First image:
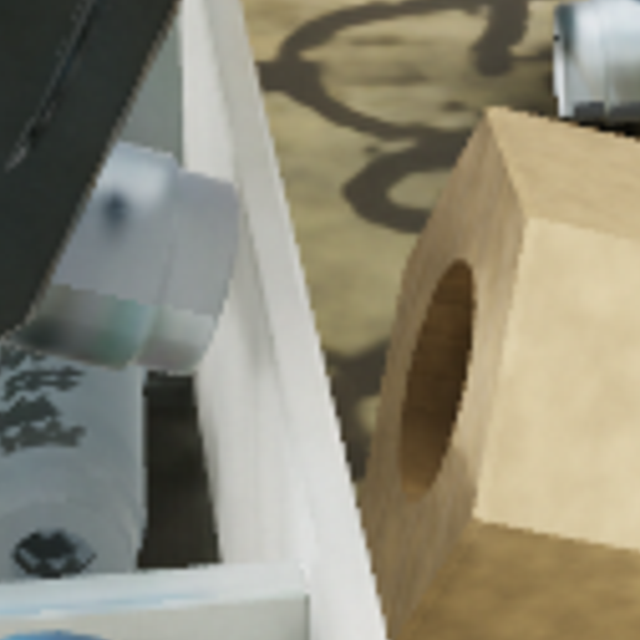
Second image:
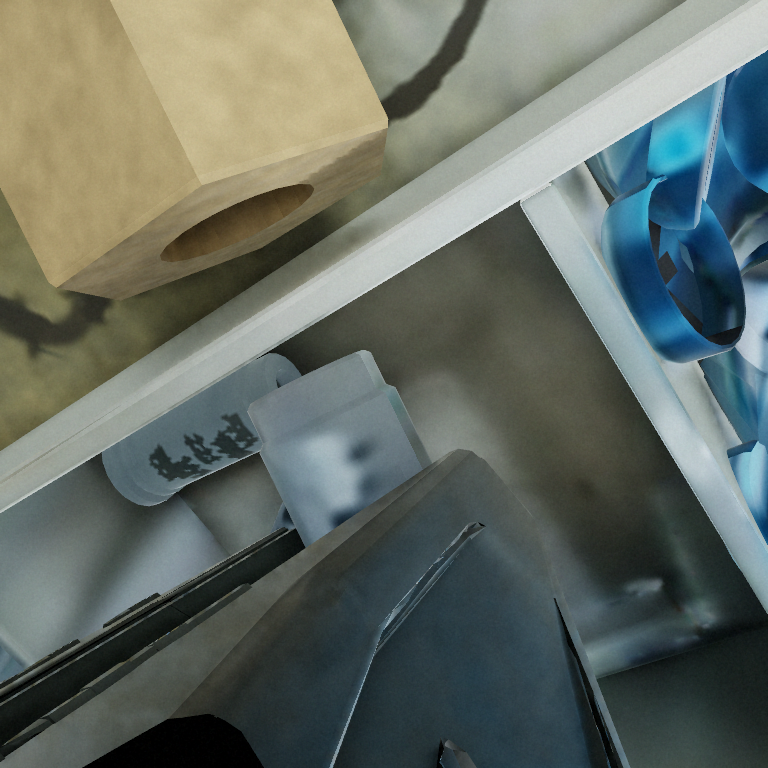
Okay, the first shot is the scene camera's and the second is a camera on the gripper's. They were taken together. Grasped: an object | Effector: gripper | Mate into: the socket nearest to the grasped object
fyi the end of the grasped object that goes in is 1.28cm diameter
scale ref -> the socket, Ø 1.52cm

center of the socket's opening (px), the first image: (435, 380)
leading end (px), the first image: (211, 280)
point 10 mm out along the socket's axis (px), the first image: (274, 347)
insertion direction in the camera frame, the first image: [0.93, 0.20, 0.30]
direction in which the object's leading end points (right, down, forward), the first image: [0.91, 0.23, 0.35]
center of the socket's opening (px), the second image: (238, 224)
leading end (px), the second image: (307, 377)
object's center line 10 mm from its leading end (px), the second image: (358, 483)
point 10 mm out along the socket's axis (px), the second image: (287, 324)
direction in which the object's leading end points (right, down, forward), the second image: [-0.44, -0.90, 0.00]
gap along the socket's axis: 15.1 mm
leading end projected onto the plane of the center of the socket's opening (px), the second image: (227, 216)
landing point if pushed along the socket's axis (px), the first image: (461, 333)
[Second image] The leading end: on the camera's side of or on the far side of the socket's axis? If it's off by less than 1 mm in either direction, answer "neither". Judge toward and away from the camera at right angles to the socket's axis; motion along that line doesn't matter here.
camera's side
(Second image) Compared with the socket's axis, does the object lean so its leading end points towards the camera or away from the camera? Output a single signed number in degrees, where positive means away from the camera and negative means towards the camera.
+3.4
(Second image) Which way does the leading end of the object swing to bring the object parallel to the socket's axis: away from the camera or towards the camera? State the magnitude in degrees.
towards, 3.4 degrees
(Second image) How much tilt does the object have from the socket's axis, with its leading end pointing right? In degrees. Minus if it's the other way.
+0.2
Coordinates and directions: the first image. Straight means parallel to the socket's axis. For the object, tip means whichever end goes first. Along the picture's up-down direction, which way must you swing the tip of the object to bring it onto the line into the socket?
Upward
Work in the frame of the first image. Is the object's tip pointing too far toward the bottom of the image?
Yes
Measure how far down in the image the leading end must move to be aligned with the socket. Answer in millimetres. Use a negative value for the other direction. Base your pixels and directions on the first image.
+3.1
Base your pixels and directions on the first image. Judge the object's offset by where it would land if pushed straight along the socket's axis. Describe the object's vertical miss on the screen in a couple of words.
Too far up
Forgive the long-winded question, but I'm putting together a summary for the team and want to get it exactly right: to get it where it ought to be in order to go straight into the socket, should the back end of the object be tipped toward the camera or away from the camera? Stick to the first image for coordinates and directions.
Away
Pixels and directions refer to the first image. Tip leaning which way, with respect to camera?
Away from the camera.
